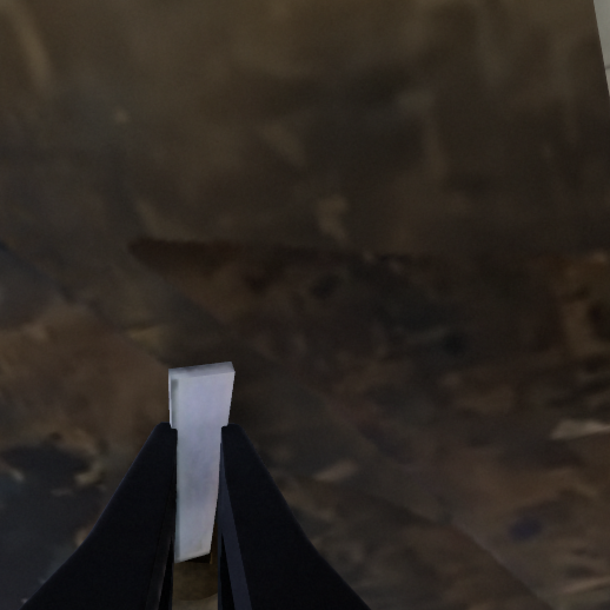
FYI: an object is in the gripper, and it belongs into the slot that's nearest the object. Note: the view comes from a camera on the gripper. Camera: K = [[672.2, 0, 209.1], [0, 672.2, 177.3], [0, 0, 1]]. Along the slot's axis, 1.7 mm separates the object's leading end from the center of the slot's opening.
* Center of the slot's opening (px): (186, 553)

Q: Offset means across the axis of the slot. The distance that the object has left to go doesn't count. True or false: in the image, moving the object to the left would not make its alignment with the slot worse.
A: True

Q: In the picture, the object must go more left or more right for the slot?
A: More left

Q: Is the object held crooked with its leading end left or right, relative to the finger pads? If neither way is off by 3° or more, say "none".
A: none

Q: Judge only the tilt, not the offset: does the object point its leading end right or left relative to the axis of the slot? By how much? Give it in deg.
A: Right, 3°
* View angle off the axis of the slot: 40°
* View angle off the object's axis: 38°

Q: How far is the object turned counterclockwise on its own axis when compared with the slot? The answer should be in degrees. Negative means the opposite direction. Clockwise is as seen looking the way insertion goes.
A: 12

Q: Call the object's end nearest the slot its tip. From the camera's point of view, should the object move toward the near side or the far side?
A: Toward the far side.

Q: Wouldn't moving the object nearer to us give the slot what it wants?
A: No
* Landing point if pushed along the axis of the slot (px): (189, 562)
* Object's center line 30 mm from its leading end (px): (198, 411)
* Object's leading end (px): (190, 554)
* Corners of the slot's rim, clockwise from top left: (162, 543), (212, 547), (212, 563), (160, 559)

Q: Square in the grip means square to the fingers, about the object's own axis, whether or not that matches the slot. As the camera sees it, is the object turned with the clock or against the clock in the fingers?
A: against

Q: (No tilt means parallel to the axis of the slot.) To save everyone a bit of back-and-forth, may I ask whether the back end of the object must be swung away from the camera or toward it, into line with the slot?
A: Away

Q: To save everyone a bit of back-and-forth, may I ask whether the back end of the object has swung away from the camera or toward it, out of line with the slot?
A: Toward
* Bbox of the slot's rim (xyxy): [160, 543, 212, 563]
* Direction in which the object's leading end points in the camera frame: [-0.05, 0.92, 0.38]
